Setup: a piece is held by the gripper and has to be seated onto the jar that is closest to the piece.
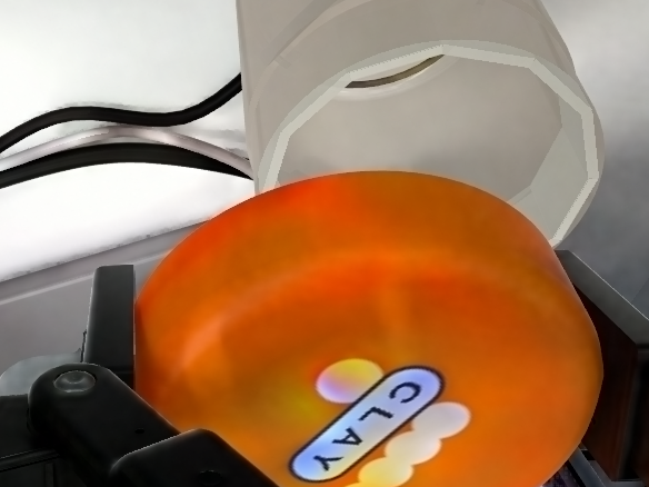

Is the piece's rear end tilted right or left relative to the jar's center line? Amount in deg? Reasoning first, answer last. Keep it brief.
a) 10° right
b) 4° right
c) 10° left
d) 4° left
Leading end at [342, 343]
10 mm back along its center line: [354, 390]
If it were straight, that would be at [350, 391]
The difference has a component of 4.4 px right
At about 6.42 px/mm, that's 4.4 / 6.42 = 0.7 mm
Its rear end leans asin(0.7 / 10) = 4° that way, so its leading end points left
Final answer: b

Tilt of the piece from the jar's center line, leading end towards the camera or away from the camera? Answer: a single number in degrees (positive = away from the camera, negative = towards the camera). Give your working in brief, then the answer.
Leading end at [342, 343]
10 mm back along its center line: [354, 390]
If it were straight, that would be at [350, 391]
The difference has a component of 0.6 px towards the camera
At about 4.0 px/mm, that's 0.6 / 4.0 = 0.2 mm
Its rear end leans asin(0.2 / 10) = 1° that way, so its leading end points away from the camera
Final answer: +1

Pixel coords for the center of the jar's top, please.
[426, 188]

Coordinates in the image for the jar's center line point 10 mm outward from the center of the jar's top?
[436, 222]

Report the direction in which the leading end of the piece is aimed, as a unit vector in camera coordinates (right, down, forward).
[-0.04, -0.64, 0.77]

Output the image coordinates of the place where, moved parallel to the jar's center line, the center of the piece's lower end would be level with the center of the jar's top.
[318, 190]
